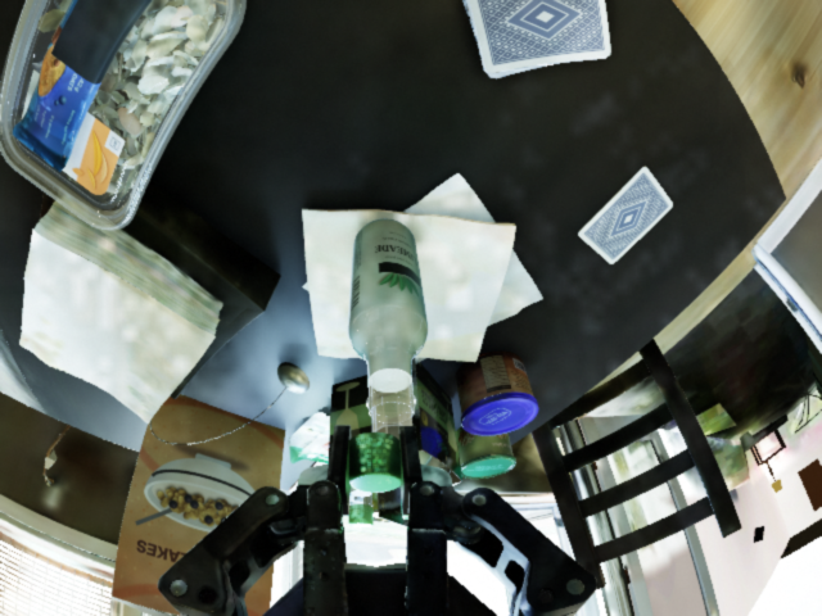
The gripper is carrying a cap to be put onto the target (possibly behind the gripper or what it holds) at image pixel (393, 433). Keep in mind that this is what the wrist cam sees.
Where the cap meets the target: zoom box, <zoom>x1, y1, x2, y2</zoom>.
<zoom>310, 370, 470, 530</zoom>
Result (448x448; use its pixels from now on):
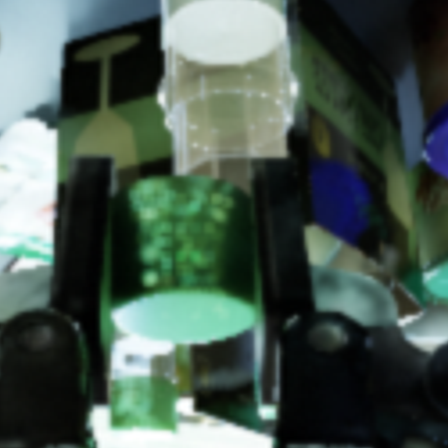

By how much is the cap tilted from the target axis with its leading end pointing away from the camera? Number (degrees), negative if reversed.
4

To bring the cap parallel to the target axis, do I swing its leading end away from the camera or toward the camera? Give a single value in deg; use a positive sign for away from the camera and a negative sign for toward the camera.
-4

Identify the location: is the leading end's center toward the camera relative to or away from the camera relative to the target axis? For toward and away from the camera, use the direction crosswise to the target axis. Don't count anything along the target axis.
toward

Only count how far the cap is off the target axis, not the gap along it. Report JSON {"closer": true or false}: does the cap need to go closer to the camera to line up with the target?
{"closer": false}

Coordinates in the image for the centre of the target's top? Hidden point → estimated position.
[234, 179]

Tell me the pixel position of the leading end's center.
[180, 211]

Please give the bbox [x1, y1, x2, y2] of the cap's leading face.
[104, 173, 255, 244]

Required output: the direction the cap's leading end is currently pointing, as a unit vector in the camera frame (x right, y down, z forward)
[-0.08, -0.65, 0.76]

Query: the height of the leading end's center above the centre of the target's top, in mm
7.7 mm

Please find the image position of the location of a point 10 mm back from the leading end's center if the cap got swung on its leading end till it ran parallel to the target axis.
[181, 266]

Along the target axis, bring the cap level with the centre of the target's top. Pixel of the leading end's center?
[179, 170]
